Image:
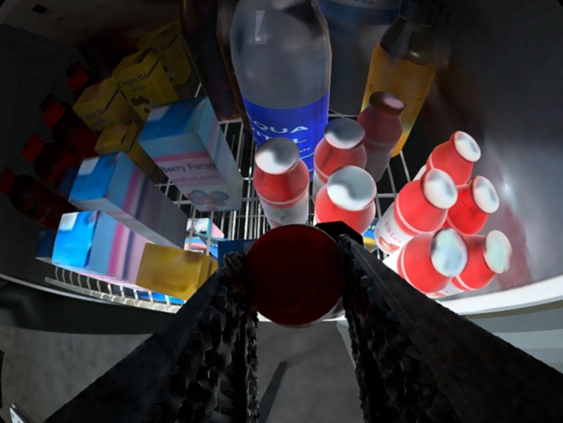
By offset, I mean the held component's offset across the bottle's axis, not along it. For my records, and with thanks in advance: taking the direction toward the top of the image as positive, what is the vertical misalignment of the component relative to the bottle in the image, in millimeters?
-11 mm
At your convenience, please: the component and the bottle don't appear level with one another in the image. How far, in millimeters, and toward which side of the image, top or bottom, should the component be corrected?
Toward the top, 11 mm
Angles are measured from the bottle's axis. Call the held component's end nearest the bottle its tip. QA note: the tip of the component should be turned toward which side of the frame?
Left
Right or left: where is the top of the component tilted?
left
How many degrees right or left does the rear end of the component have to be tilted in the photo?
2° right.
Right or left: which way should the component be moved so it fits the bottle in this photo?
right
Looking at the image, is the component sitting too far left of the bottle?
Yes
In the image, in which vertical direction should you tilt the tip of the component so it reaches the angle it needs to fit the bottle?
Up
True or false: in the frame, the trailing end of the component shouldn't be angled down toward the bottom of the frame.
False
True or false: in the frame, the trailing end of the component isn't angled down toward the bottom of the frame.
True
